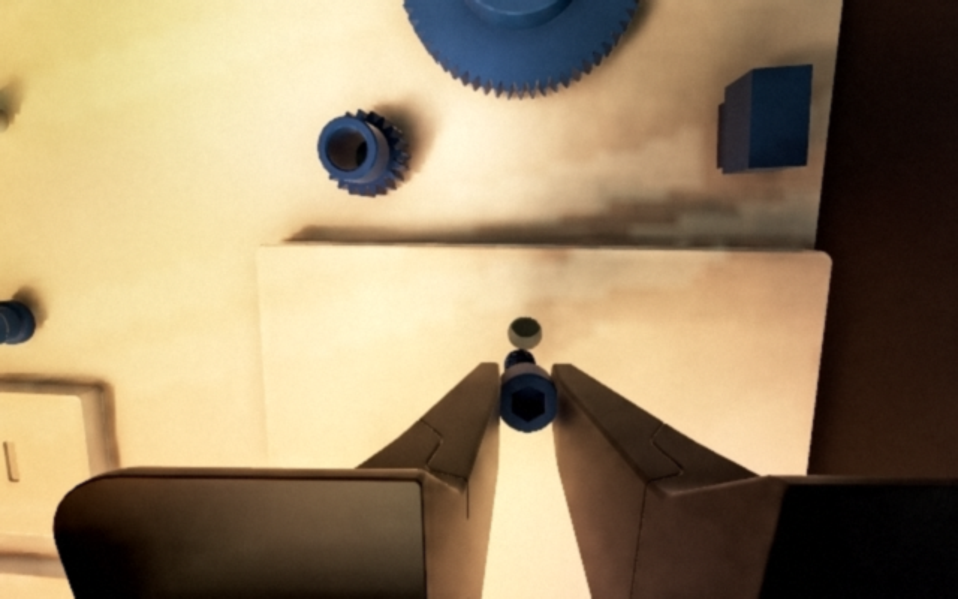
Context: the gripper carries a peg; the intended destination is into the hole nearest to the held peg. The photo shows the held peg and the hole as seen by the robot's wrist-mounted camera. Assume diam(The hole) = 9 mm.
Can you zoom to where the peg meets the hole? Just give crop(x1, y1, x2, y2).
crop(470, 260, 620, 410)
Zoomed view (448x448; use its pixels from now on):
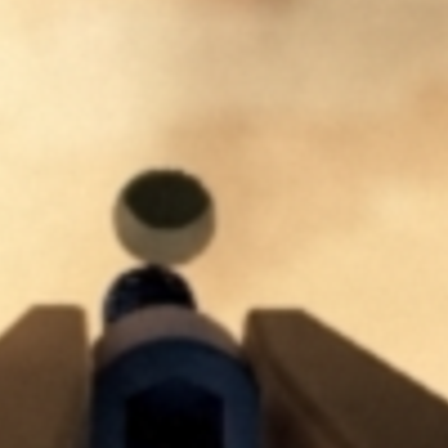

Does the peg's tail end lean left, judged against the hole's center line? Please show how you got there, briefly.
Leading end at (148, 309)
20 mm back along its center line: (165, 387)
If it were straight, that would be at (140, 388)
The difference has a component of 24.3 px right
At about 13.91 px/mm, that's 24.3 / 13.91 = 1.7 mm
Its tail end leans asin(1.7 / 20) = 5° that way, so its leading end points left
Final answer: No

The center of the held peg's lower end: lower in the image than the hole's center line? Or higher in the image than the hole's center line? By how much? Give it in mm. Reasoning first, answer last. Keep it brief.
Leading end at (148, 309), hole at (164, 217)
Gap along the axis ≈ 7.7 mm
Pushed straight in, it lands at (151, 285)
Its miss has a component of 67.7 px toward the bottom of the picture
Scale that way ≈ 10.85 px/mm
Offset = 67.7 / 10.85 = 6.2 mm
Final answer: 6.2 mm lower

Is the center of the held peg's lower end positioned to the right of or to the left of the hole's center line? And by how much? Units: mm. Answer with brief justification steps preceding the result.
Leading end at (148, 309), hole at (164, 217)
Gap along the axis ≈ 7.7 mm
Pushed straight in, it lands at (151, 285)
Its miss has a component of 12.5 px left
Scale that way ≈ 11.19 px/mm
Offset = 12.5 / 11.19 = 1.1 mm
Final answer: 1.1 mm left

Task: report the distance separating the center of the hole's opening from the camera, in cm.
13.7 cm

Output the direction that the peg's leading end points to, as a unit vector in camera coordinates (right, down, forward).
[0.02, -0.16, 0.99]

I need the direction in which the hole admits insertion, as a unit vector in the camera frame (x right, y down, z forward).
[0.11, -0.16, 0.98]
